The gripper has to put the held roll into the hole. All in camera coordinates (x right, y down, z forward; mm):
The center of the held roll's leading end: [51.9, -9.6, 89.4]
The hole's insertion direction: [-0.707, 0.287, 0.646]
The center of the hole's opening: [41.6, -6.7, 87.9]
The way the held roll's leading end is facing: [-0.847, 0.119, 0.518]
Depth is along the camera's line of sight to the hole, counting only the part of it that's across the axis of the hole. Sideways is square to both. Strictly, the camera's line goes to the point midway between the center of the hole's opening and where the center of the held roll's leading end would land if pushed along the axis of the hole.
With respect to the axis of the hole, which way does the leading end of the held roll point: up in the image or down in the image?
Up

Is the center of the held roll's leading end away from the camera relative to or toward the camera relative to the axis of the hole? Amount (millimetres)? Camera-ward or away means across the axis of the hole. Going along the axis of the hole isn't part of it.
8.0 mm away

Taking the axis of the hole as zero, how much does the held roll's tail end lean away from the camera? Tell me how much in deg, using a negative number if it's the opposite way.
9
